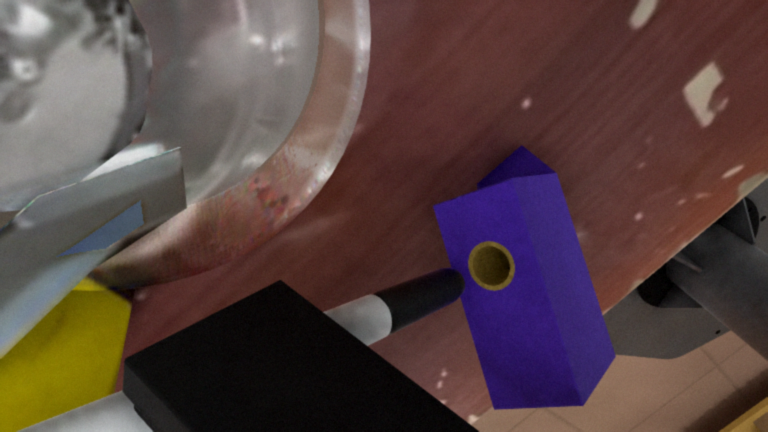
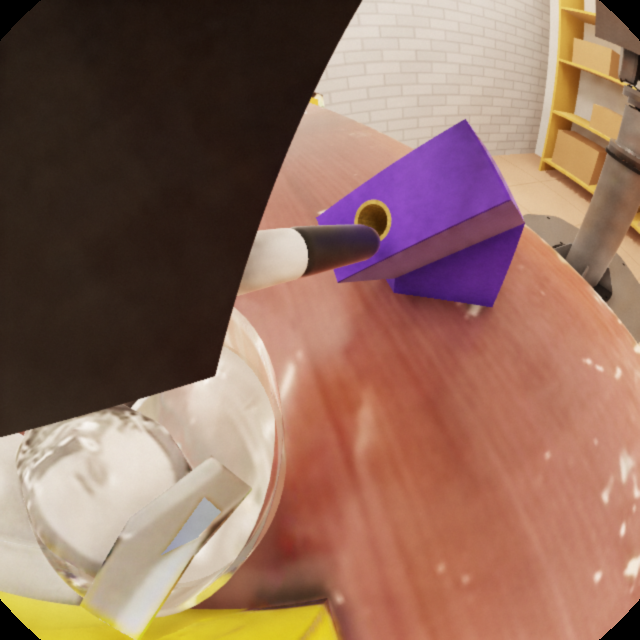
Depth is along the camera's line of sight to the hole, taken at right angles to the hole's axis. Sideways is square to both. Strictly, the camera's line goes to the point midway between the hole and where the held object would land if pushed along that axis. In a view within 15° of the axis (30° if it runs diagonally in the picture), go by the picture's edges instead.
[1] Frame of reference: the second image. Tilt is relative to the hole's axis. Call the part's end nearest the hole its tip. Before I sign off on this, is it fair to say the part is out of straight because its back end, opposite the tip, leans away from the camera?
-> No
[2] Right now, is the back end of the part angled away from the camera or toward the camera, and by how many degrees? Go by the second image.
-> Toward the camera, 6 degrees
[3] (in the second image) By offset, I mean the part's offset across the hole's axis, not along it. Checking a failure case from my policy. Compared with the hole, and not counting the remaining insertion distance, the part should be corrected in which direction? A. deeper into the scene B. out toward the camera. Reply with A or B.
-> A
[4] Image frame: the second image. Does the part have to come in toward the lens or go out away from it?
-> out
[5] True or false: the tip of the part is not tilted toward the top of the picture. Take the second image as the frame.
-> False
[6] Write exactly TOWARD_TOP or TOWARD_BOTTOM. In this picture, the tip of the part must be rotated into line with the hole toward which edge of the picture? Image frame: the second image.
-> TOWARD_BOTTOM
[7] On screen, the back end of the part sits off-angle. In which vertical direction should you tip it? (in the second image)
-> Up
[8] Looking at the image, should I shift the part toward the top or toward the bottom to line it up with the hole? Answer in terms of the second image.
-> Shift it toward the top of the image.
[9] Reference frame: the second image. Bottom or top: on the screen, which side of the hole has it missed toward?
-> bottom
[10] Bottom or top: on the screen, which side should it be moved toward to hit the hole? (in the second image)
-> top
